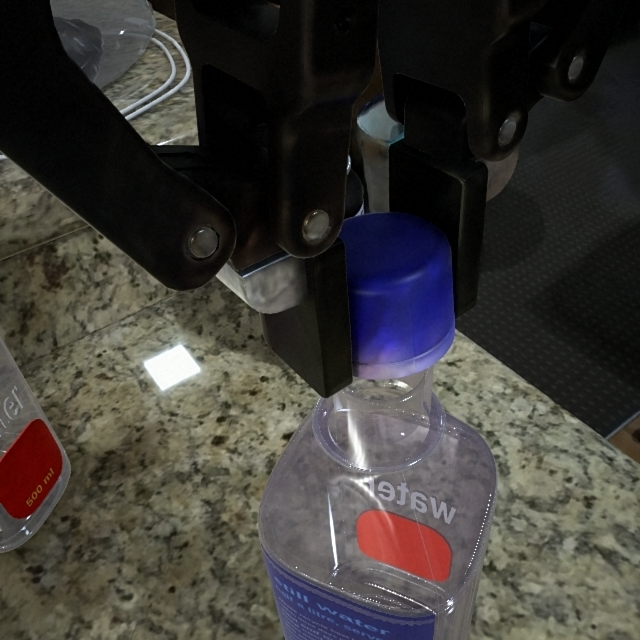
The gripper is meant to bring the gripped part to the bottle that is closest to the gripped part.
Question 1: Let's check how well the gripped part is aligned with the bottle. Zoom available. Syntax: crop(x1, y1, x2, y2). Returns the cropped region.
crop(250, 210, 540, 500)
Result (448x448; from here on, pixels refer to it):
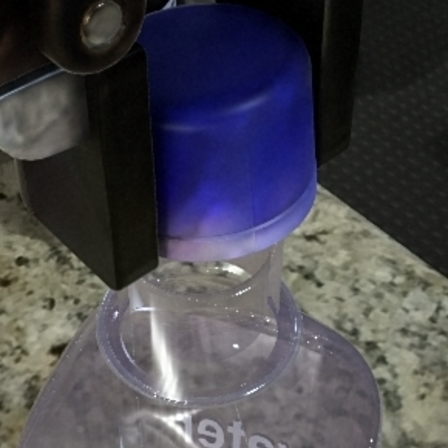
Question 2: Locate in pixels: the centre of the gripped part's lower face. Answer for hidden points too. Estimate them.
(208,189)
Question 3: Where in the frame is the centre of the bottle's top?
(197,237)
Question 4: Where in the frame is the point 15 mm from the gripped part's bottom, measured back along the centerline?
(199,104)
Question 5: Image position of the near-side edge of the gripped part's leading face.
(208,263)
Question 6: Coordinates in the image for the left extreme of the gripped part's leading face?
(103,197)
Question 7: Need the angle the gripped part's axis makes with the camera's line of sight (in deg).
51
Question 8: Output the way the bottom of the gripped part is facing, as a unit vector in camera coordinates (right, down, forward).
[0.15, 0.78, 0.61]
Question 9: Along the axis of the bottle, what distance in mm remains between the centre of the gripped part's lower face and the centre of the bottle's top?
7.3 mm
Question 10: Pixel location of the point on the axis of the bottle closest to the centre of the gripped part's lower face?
(196,202)
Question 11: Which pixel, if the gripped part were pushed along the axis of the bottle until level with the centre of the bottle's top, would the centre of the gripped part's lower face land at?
(208,225)
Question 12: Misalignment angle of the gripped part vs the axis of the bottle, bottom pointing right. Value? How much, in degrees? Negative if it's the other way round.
5
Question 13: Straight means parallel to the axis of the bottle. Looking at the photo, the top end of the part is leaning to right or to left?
left
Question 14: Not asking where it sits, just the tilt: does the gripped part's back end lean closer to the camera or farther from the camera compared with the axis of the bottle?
farther
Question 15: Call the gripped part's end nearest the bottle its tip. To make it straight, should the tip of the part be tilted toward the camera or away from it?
The tip should be tilted 4° away from the camera.
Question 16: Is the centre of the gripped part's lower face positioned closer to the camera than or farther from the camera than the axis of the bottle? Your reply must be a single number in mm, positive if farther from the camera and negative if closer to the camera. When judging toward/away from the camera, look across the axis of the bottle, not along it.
2.5
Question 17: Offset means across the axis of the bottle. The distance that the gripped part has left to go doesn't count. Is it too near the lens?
No
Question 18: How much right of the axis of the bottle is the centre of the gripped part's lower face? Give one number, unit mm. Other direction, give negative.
1.7
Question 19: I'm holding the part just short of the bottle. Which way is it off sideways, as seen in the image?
Right.
